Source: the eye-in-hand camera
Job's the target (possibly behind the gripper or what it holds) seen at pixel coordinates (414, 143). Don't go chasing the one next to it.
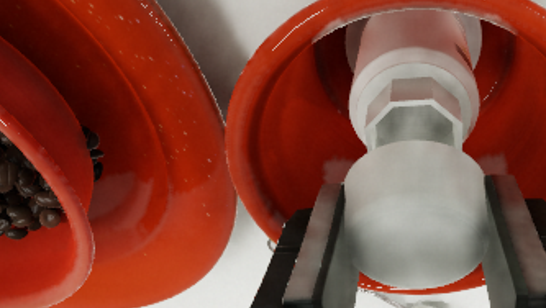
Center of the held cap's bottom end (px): [414, 195]
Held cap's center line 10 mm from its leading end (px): [414, 230]
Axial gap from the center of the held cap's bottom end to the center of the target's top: 0.0185 m
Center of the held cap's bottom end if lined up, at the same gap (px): [415, 190]
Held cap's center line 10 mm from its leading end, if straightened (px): [414, 226]
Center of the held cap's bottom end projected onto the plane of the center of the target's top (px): [413, 148]
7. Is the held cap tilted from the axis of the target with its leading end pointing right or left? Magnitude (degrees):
0°
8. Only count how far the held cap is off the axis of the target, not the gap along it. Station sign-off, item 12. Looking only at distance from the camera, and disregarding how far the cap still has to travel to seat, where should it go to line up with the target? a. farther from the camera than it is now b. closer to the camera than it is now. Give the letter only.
b
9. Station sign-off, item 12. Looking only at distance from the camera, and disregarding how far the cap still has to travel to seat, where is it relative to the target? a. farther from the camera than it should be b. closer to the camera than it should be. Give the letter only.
a
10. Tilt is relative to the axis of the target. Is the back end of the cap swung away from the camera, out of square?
Yes
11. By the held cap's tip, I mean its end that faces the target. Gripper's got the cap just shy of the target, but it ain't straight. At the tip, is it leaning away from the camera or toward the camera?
Toward
